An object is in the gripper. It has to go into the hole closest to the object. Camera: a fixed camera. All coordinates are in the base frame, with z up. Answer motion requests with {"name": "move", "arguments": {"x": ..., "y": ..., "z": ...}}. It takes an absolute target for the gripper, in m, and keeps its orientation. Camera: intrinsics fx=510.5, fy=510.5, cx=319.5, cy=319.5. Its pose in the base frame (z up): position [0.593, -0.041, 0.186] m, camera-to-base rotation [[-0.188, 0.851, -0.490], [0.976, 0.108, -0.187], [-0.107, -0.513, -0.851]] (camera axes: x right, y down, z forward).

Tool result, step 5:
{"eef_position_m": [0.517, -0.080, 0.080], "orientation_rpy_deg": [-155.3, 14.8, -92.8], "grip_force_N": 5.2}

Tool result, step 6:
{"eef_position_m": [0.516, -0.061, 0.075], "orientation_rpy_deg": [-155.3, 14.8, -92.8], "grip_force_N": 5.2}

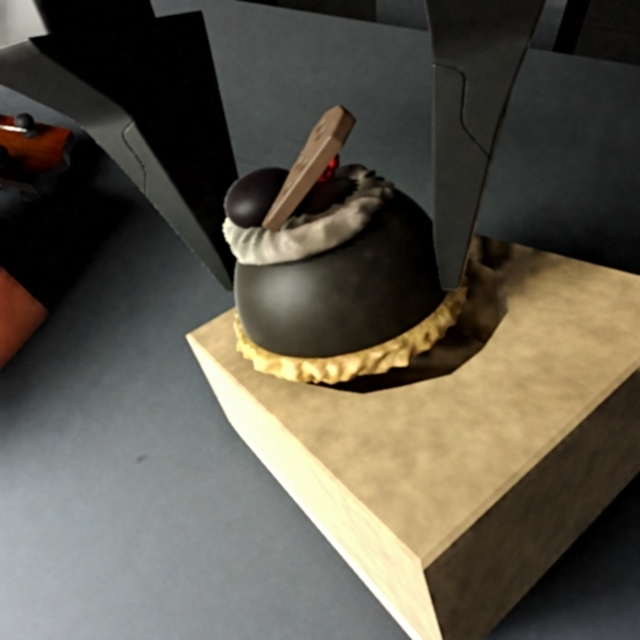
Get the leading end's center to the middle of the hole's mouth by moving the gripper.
{"name": "move", "arguments": {"x": 0.515, "y": -0.051, "z": 0.074}}

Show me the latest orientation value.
[-155.3, 14.8, -92.8]

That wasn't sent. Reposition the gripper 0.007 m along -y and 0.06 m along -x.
{"name": "move", "arguments": {"x": 0.456, "y": -0.068, "z": 0.075}}
